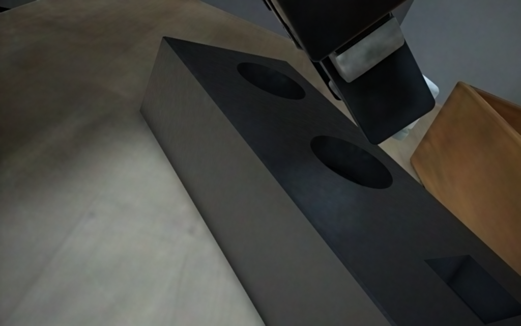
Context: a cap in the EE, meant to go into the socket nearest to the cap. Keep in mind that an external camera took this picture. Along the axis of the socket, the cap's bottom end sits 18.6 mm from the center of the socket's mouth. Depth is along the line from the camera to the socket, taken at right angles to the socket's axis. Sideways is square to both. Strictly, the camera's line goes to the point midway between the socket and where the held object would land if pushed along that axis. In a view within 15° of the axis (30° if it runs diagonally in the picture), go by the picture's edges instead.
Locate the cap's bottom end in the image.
(365, 111)
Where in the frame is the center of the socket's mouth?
(351, 160)
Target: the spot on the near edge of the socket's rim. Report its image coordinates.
(342, 177)
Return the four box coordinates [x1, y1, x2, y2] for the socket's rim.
[310, 135, 392, 188]
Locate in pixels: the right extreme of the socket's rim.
(392, 182)
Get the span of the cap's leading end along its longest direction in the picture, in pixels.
94
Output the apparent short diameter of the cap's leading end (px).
13
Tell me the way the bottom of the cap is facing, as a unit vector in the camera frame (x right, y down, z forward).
[-0.57, 0.75, 0.33]
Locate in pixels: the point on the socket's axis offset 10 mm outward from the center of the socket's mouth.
(365, 136)
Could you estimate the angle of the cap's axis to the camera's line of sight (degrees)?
82
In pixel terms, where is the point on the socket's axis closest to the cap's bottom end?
(377, 114)
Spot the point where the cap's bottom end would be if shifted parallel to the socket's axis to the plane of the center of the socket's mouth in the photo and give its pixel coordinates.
(339, 158)
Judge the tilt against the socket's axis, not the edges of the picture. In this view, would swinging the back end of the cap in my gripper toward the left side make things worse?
No
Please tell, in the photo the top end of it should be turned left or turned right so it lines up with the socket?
left
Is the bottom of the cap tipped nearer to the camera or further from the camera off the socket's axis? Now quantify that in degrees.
9 deg nearer
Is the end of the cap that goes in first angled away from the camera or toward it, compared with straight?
toward
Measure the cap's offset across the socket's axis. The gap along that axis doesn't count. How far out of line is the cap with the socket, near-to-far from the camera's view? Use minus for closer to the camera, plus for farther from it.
-3.1 mm
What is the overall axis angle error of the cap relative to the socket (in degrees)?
13
